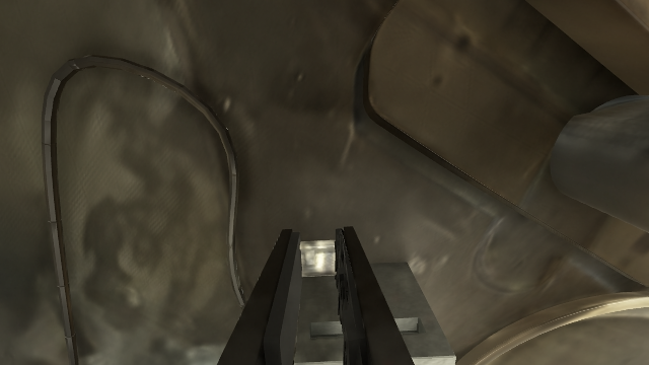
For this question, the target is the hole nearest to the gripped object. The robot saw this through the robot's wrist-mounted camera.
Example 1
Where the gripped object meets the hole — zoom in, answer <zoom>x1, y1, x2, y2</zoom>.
<zoom>250, 185, 430, 365</zoom>
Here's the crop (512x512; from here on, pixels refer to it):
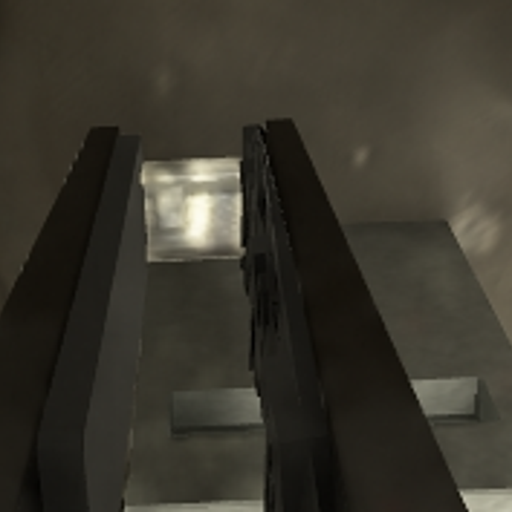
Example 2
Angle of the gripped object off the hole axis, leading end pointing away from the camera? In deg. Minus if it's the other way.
-6
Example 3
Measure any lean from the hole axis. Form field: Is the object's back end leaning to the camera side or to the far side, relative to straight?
The back end leans 6° to the far side.
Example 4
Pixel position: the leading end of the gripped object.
[196, 252]
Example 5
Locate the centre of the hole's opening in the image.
[228, 410]
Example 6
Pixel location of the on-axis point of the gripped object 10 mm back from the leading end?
[193, 185]
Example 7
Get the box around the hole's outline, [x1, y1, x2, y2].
[165, 386, 293, 436]
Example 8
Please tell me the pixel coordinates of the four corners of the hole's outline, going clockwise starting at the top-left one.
[167, 391], [287, 386], [293, 430], [165, 436]
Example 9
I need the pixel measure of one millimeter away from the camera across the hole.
6.0
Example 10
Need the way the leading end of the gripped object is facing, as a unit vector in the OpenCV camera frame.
[0.04, 0.97, 0.24]
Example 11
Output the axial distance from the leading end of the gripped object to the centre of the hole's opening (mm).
30.3 mm
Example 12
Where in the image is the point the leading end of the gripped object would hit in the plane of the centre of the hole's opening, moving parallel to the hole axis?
[206, 414]
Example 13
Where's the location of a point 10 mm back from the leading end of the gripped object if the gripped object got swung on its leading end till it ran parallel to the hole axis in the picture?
[193, 190]
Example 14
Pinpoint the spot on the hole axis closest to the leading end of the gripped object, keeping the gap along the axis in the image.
[220, 248]
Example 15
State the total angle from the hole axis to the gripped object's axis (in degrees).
6 degrees
